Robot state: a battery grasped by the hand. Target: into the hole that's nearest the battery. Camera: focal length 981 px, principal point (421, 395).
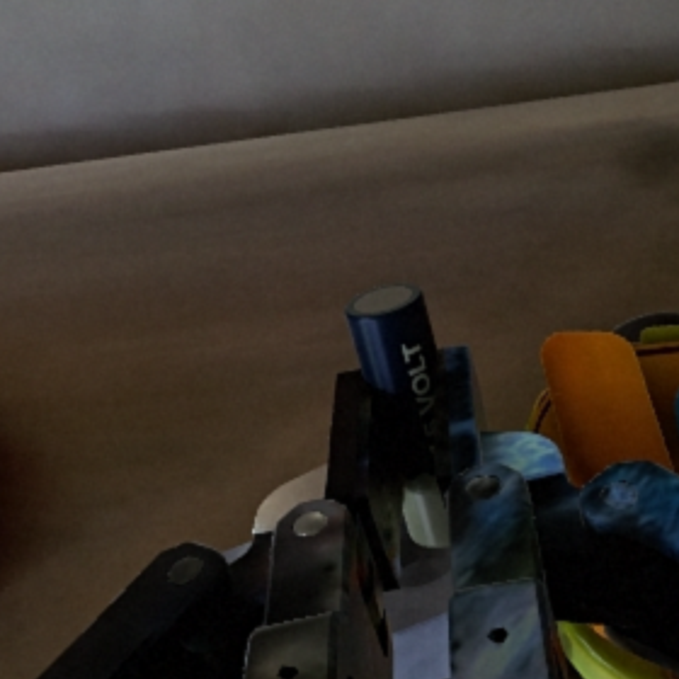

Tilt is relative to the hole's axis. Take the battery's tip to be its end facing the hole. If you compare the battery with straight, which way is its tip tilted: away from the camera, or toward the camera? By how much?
Toward the camera, 5.1 degrees
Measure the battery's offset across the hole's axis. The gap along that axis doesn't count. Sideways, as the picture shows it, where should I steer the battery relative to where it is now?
Further left
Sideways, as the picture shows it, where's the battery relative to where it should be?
Too far right
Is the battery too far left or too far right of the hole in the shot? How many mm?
Right, 7.1 mm
